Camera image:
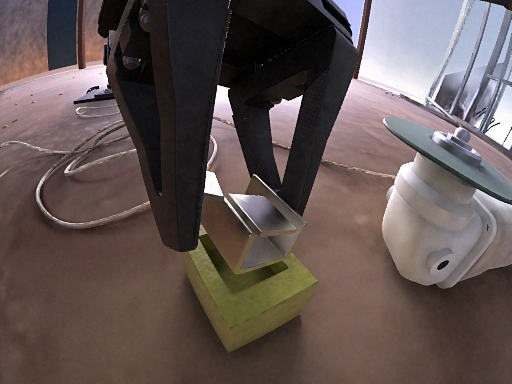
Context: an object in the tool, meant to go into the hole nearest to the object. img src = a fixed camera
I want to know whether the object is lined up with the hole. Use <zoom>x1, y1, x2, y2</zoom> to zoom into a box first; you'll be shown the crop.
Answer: <zoom>150, 170, 340, 360</zoom>
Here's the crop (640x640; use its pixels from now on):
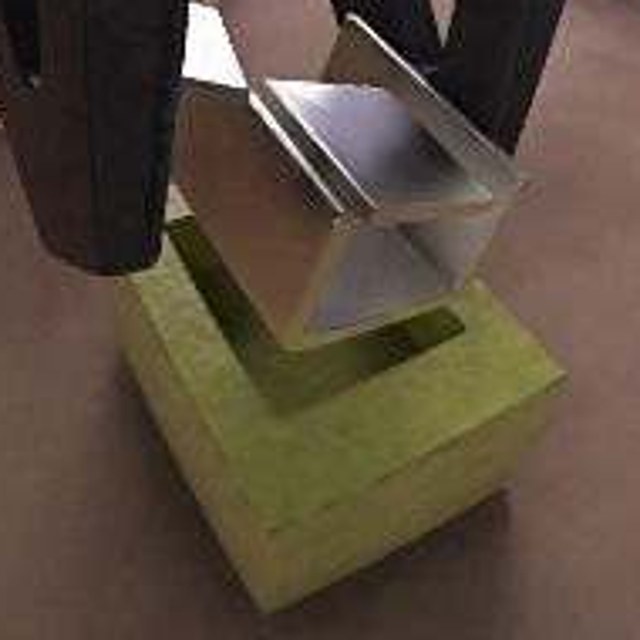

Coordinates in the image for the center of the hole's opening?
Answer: (307, 278)

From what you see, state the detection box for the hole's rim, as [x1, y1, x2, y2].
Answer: [160, 169, 468, 420]

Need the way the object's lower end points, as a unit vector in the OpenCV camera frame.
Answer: [-0.35, 0.83, 0.43]

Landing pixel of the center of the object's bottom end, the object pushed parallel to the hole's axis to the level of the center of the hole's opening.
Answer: (288, 300)

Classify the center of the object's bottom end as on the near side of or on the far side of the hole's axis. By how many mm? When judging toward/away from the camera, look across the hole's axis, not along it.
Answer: 4.0 mm to the near side

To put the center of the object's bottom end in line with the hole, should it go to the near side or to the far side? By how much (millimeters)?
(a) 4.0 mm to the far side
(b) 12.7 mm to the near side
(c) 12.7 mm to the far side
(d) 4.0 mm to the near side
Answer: a

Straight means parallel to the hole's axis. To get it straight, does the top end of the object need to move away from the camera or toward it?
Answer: Toward

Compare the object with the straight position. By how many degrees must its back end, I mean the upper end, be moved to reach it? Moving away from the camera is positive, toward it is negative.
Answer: -7°

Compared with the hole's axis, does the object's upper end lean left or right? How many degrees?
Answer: 14° right

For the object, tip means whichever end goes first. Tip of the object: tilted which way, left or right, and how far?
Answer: 14° to the left

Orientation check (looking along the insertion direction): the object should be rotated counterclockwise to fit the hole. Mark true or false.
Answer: False

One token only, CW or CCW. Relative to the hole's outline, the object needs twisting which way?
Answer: CW
